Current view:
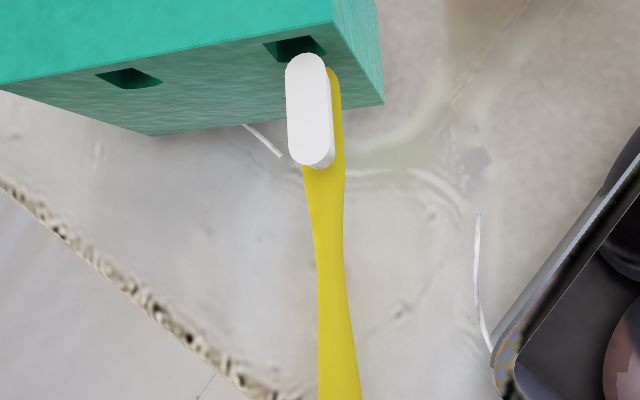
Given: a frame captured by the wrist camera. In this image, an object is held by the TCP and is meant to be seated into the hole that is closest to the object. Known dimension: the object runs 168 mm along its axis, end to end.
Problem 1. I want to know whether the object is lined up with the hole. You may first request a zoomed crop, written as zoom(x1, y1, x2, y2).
zoom(180, 0, 460, 280)
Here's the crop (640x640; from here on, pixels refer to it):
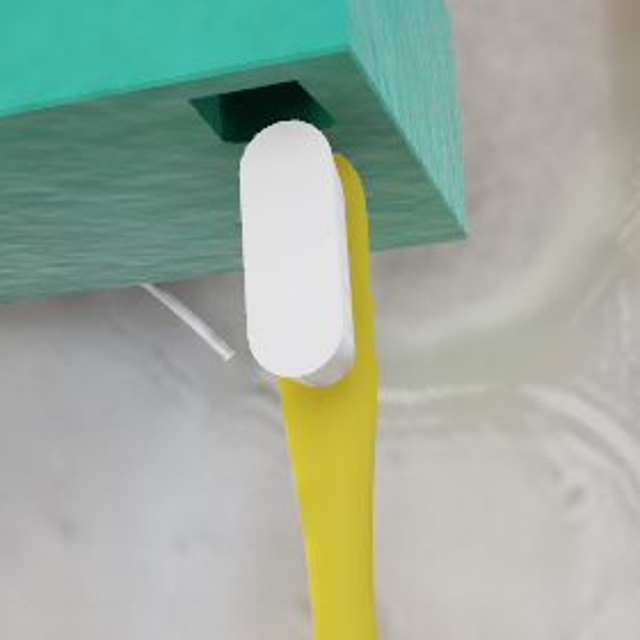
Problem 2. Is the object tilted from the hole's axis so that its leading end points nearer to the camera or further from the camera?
Further
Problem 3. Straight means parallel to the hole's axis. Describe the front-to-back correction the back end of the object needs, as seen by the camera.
Leaning away from the camera
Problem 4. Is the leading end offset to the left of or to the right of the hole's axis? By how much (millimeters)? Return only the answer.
4.0 mm right
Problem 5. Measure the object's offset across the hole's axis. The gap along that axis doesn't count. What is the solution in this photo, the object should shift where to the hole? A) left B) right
A
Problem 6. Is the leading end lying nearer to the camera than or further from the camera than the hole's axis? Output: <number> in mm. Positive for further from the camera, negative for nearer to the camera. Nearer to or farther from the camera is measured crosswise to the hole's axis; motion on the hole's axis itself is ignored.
1.5
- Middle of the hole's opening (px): (264, 115)
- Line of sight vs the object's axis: 63 degrees
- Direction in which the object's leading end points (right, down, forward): [-0.06, -0.98, 0.21]
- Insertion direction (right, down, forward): [-0.07, -0.99, 0.09]
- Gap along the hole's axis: 2.8 mm
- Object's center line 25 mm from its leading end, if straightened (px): (314, 353)
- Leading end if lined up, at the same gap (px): (266, 139)
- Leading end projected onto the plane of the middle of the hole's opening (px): (298, 118)
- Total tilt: 7 degrees
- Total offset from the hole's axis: 4.2 mm
